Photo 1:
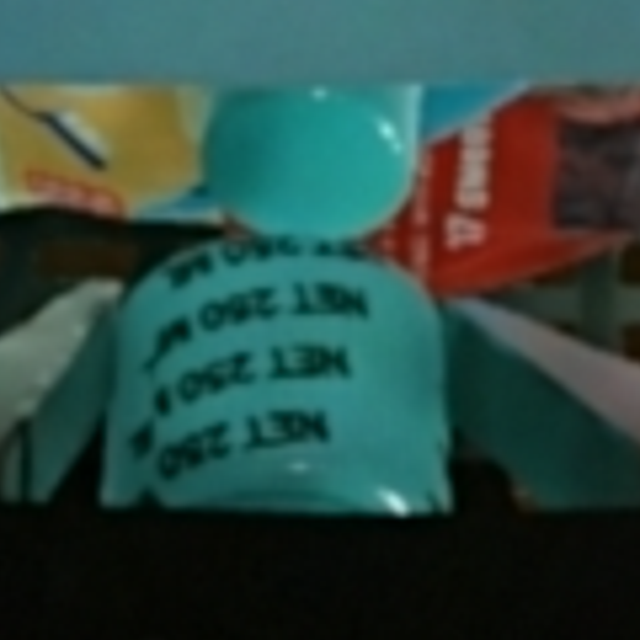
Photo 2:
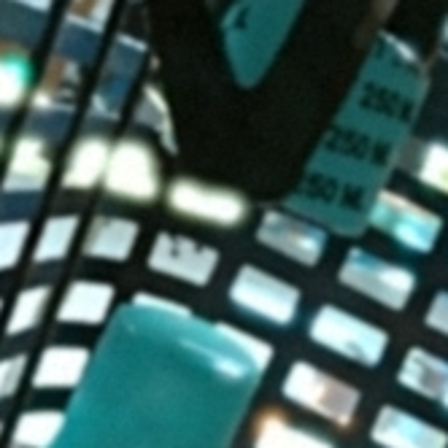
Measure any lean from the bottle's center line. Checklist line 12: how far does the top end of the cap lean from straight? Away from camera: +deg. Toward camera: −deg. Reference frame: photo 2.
5.4°

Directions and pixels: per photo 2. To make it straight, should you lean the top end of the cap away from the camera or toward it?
toward

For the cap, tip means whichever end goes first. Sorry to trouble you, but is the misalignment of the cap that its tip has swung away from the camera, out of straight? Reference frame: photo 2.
No
